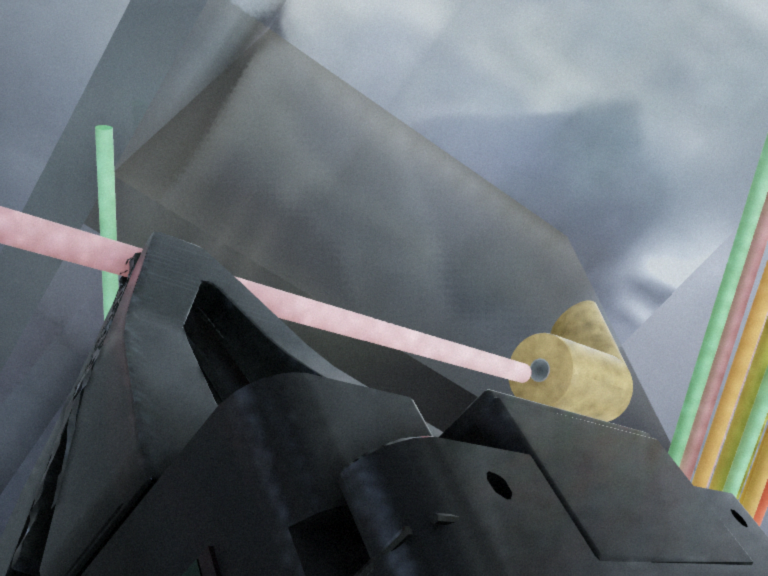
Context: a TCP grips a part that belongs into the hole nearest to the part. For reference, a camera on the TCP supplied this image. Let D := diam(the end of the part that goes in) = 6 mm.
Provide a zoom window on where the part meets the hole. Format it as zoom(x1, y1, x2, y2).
zoom(450, 320, 580, 450)
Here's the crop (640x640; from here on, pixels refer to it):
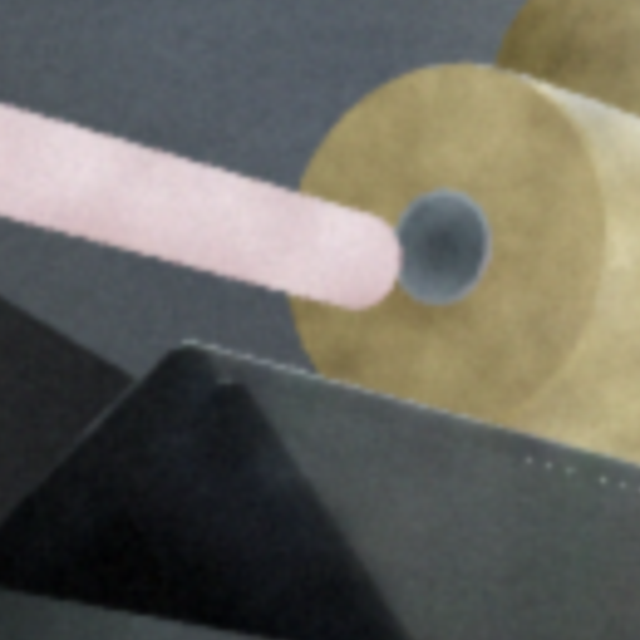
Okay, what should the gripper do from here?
Shift the part 2.3 mm up in the image and 1.6 mm away from the camera. Then guide it straight in.
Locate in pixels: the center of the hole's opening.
[440, 247]
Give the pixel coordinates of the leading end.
[359, 261]
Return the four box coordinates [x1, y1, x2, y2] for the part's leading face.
[319, 214, 400, 308]
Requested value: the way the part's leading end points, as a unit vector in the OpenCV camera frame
[0.68, 0.24, 0.69]
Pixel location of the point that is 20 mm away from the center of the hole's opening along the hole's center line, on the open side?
[260, 195]
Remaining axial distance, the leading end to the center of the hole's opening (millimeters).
10.6 mm
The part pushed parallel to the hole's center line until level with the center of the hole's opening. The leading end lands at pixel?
[451, 287]
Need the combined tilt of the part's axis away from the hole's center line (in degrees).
0.2 deg
